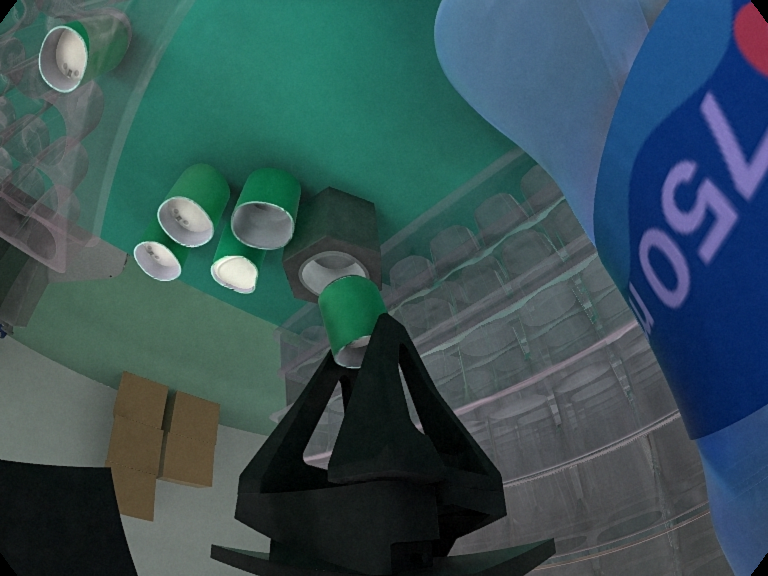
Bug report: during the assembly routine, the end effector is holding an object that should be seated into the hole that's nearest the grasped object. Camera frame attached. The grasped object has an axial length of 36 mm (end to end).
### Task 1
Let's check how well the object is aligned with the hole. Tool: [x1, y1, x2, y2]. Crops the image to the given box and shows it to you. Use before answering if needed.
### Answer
[230, 200, 410, 380]
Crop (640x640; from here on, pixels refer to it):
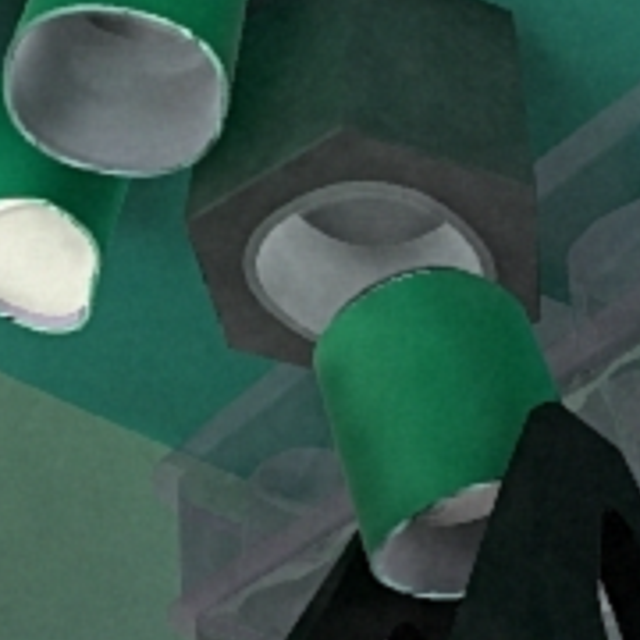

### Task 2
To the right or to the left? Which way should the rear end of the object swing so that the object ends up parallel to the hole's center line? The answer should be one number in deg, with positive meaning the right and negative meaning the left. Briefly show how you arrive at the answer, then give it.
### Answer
Leading end at [414, 320]
30 mm back along its center line: [478, 504]
If it were straight, that would be at [422, 507]
The difference has a component of 56.6 px to the right
At about 8.06 px/mm, that's 56.6 / 8.06 = 7.0 mm
Its rear end leans asin(7.0 / 30) = 13° that way, so its leading end points to the left
=> -13

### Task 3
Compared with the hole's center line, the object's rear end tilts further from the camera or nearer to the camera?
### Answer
further

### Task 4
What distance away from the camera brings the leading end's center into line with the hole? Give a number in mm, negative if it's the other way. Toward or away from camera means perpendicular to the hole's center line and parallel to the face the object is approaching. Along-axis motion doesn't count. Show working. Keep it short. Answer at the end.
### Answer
Leading end at [414, 320], hole at [370, 275]
Gap along the axis ≈ 7.7 mm
Pushed straight in, it lands at [413, 279]
Its miss has a component of 4.6 px further from the camera
Scale that way ≈ 4.71 px/mm
Offset = 4.6 / 4.71 = 1.0 mm
=> -1.0

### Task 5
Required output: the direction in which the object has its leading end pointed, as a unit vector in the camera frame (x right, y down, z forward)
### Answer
[-0.33, -0.76, 0.56]
